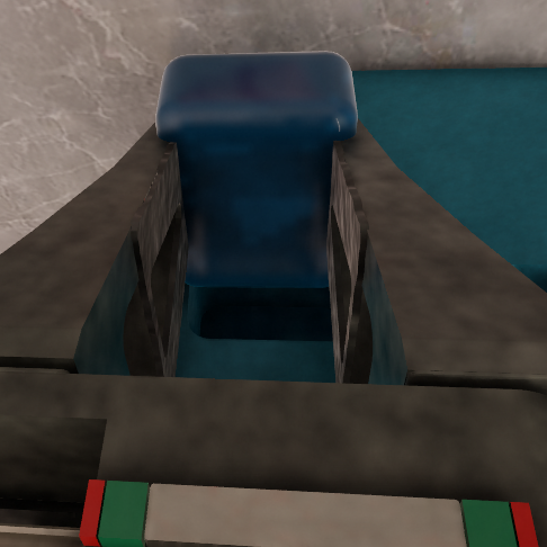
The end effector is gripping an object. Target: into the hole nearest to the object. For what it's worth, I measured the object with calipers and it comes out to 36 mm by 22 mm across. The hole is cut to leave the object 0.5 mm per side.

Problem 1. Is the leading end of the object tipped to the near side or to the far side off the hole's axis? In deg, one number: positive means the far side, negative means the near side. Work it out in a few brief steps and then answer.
If it were straight, the object would be seen about 30° from end-on
It's seen about 41° from end-on
Its tail end leans 41 - 30 = 11° to the far side, so its leading end points to the near side
Answer: -11
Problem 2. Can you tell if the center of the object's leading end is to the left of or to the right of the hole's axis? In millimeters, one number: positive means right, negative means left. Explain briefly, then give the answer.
Leading end at [259, 258], hole at [270, 292]
Gap along the axis ≈ 5.7 mm
Pushed straight in, it lands at [259, 271]
Its miss has a component of 10.3 px left
Scale that way ≈ 4.39 px/mm
Offset = 10.3 / 4.39 = 2.3 mm
Answer: -2.3
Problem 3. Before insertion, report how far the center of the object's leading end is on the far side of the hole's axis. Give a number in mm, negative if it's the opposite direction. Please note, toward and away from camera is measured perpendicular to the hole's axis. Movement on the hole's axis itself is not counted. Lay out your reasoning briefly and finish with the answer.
Leading end at [259, 258], hole at [270, 292]
Gap along the axis ≈ 5.7 mm
Pushed straight in, it lands at [259, 271]
Its miss has a component of 22.0 px to the far side
Scale that way ≈ 3.87 px/mm
Offset = 22.0 / 3.87 = 5.7 mm
Answer: 5.7
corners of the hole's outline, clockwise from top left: [192, 248], [350, 250], [356, 342], [185, 338]
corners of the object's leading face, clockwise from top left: [189, 227], [331, 227], [336, 292], [182, 291]
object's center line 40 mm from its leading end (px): [255, 118]
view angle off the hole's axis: 28°
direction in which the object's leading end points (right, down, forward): [0.08, 0.72, 0.69]
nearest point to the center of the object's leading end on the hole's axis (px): [270, 280]
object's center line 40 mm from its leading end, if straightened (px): [255, 147]
